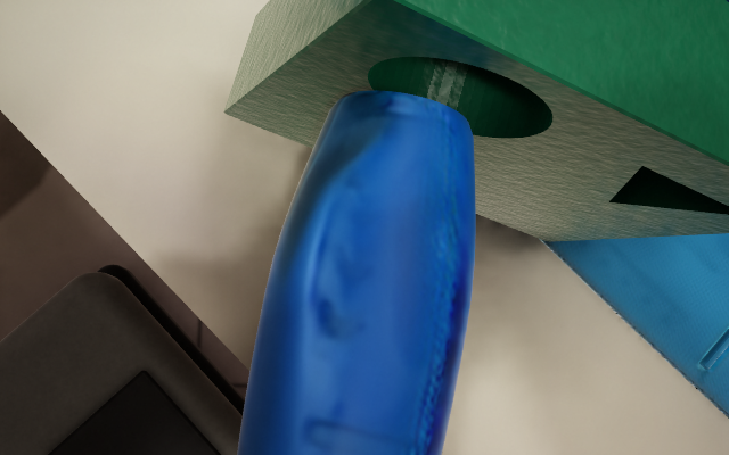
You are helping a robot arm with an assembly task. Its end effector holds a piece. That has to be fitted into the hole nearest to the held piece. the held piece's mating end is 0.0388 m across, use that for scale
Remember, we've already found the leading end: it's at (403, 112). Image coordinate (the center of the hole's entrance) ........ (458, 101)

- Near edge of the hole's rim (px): (472, 65)
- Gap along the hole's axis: 5.5 mm
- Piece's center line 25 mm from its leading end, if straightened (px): (370, 224)
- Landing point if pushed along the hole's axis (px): (410, 87)
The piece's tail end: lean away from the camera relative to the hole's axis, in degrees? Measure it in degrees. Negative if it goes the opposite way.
0
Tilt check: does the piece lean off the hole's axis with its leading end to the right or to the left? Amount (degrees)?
5 deg left
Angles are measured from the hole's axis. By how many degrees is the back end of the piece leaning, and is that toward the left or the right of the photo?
5°, toward the right.
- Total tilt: 5 deg
